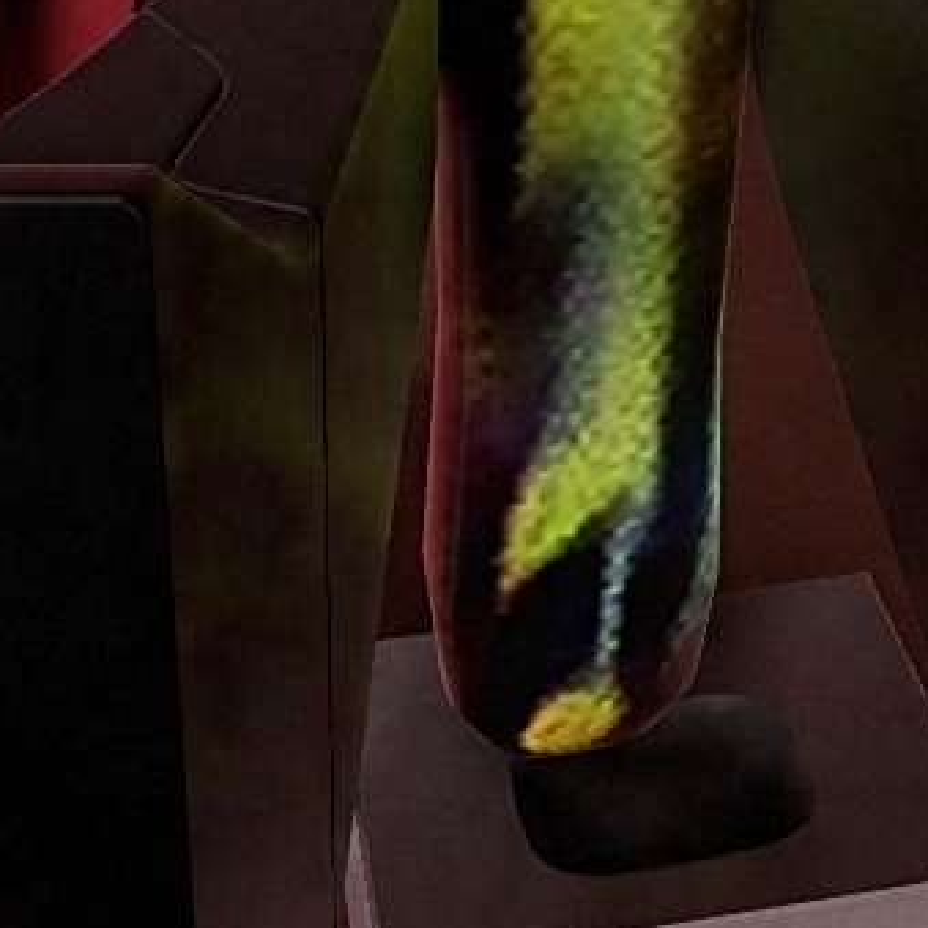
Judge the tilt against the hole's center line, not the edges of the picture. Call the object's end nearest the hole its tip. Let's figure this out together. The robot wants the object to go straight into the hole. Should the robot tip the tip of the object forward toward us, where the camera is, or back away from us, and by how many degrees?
Back away from us, 4 degrees.
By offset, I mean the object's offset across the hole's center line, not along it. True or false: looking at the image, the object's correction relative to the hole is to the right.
True
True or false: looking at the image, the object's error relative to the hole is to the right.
False
